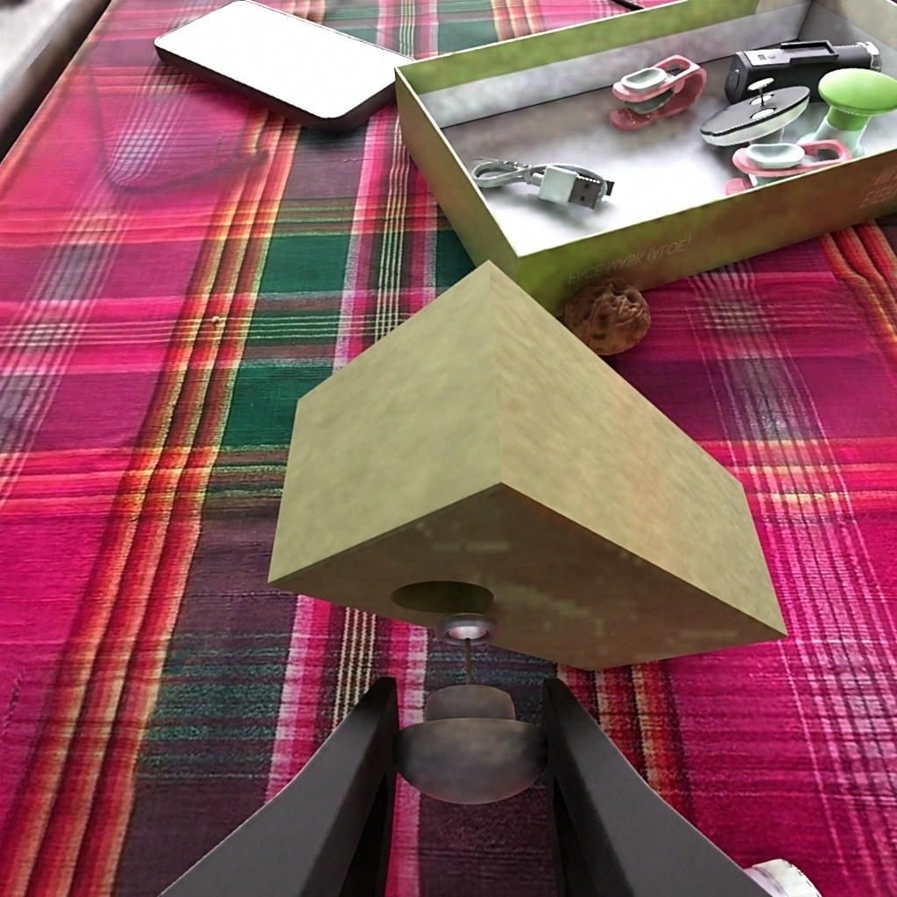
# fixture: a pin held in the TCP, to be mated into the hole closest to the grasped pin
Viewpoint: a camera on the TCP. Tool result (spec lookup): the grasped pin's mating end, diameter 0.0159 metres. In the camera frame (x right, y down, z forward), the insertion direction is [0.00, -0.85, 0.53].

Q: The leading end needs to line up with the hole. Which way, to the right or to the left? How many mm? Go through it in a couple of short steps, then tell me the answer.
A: Leading end at (467, 621), hole at (442, 598)
Gap along the axis ≈ 2.6 mm
Pushed straight in, it lands at (466, 607)
Its miss has a component of 24.5 px to the right
Scale that way ≈ 5.23 px/mm
Offset = 24.5 / 5.23 = 4.7 mm
Final answer: 4.7 mm left
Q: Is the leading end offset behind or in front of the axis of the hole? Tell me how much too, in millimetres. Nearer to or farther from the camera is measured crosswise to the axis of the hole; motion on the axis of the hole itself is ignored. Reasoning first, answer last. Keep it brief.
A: Leading end at (467, 621), hole at (442, 598)
Gap along the axis ≈ 2.6 mm
Pushed straight in, it lands at (466, 607)
Its miss has a component of 9.9 px away from the viewer
Scale that way ≈ 1.58 px/mm
Offset = 9.9 / 1.58 = 6.3 mm
Final answer: 6.3 mm behind
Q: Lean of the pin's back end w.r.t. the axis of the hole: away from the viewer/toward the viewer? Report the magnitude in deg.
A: 5° toward
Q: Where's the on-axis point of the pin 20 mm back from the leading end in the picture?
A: (470, 734)
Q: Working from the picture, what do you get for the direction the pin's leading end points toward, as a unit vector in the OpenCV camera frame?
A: [-0.01, -0.80, 0.60]
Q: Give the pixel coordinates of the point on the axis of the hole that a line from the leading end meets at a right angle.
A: (442, 611)
